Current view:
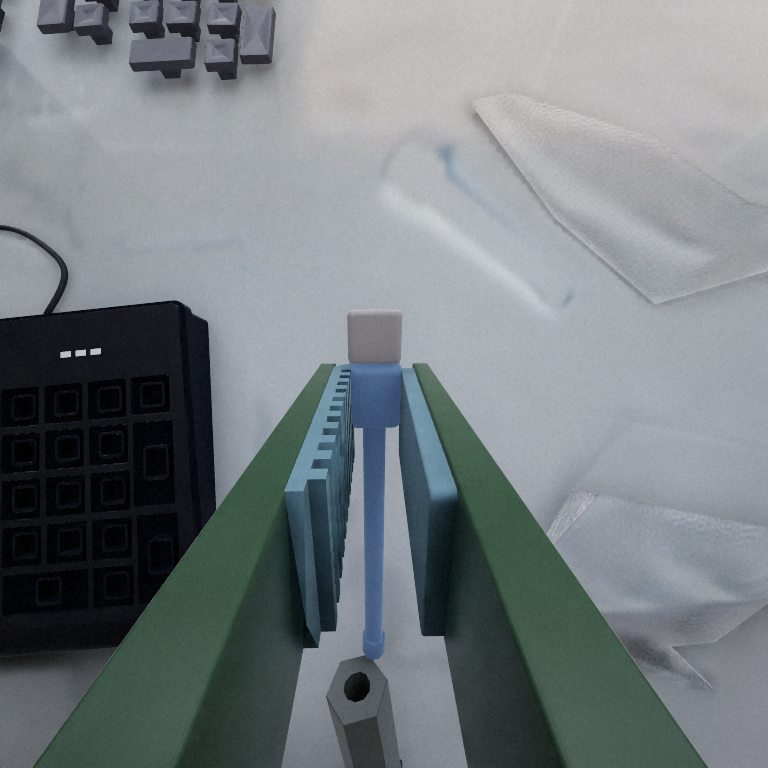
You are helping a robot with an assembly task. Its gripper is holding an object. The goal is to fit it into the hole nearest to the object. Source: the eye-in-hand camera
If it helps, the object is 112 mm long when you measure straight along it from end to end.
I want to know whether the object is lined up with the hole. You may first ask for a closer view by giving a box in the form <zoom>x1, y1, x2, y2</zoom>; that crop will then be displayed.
<zoom>320, 560, 470, 710</zoom>
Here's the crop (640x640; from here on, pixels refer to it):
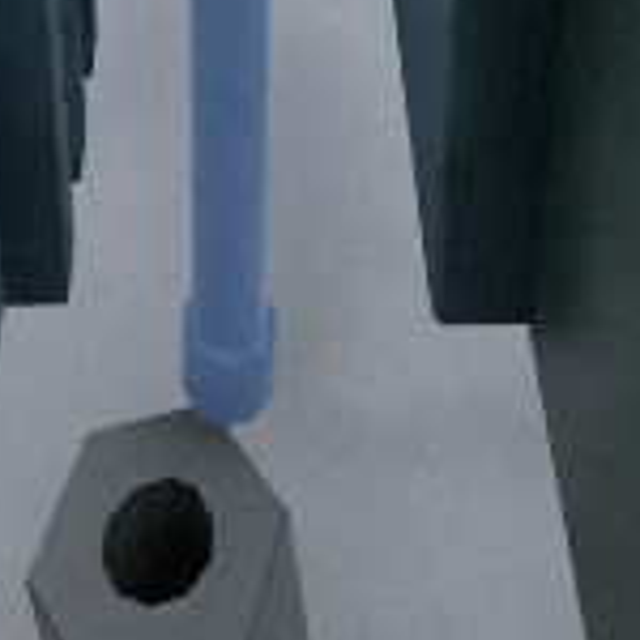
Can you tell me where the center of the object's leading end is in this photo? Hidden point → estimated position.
(229, 383)
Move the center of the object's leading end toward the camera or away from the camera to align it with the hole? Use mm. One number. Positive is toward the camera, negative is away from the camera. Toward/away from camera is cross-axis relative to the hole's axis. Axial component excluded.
+8.0
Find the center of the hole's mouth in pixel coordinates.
(157, 541)
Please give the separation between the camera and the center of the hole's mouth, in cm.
14.0 cm
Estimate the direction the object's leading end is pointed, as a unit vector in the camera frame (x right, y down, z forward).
[0.00, 0.93, 0.37]
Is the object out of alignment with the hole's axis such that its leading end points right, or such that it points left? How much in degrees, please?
5° left
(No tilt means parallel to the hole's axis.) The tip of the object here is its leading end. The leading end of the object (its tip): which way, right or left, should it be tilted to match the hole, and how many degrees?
Right, 5°
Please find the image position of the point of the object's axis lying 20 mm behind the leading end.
(226, 209)
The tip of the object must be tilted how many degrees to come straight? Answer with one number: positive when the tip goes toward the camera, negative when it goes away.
+2°
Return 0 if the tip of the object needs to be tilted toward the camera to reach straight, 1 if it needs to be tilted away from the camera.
0
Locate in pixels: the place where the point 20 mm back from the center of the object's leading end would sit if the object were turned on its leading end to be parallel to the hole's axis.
(200, 208)
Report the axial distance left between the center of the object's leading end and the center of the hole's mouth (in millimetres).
0.9
